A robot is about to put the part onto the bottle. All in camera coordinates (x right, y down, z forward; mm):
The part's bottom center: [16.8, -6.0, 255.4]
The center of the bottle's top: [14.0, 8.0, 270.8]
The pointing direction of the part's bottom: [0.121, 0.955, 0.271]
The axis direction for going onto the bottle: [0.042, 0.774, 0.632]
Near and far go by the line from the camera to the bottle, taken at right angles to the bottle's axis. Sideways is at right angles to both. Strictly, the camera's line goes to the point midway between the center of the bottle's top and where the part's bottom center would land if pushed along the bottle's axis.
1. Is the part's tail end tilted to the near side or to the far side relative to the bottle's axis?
far side
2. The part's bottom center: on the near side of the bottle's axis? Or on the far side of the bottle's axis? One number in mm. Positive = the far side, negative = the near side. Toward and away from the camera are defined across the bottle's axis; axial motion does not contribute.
-2.9
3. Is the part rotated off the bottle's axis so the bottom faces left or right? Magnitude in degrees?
right, 6°
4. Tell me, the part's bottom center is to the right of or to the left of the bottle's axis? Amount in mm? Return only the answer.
right, 3.7 mm
